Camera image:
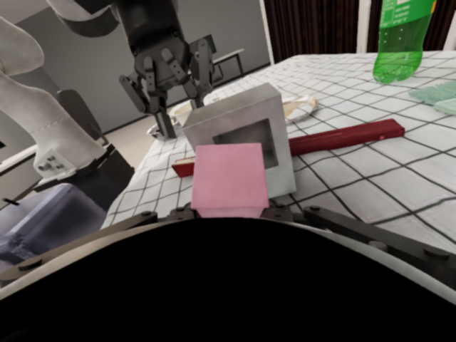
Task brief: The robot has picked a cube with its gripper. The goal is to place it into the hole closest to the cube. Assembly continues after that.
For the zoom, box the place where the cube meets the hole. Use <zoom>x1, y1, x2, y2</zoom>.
<zoom>110, 80, 320, 290</zoom>
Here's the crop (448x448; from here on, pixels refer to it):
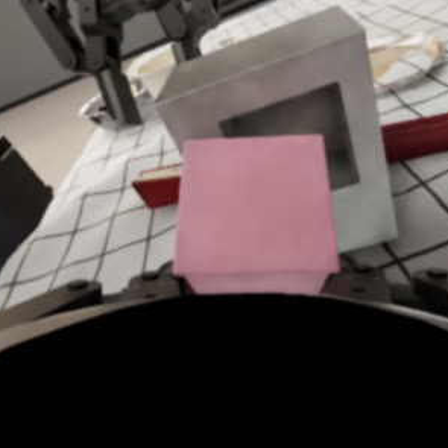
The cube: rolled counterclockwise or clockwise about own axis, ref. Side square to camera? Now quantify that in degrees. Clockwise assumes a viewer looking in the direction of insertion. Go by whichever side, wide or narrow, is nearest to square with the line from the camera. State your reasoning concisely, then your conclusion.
Across its leading end, its midline runs from (195, 173) to (315, 169)
Square to the camera, that would run from (195, 173) to (315, 170)
So it's rolled about 1° counterclockwise
So: counterclockwise, 1 deg
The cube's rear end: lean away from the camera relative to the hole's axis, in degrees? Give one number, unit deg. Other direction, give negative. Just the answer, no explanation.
26
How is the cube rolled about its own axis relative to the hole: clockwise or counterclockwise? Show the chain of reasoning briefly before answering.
Across its leading end, its midline runs from (195, 173) to (315, 169)
Matched to the hole, that would run from (200, 182) to (314, 159)
So it's rolled about 17° clockwise
So: clockwise
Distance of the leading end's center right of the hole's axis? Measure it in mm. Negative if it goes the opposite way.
-17.4
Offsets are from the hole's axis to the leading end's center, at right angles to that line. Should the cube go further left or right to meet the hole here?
right
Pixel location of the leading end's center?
(255, 171)
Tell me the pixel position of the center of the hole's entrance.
(293, 154)
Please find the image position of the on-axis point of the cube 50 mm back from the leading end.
(258, 291)
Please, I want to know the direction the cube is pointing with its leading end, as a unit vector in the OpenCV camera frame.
[-0.02, -0.88, 0.47]
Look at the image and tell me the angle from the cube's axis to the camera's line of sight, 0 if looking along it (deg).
58 deg
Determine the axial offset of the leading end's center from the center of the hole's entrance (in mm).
15.2 mm
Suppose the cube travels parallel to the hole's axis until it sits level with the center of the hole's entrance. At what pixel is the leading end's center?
(254, 153)
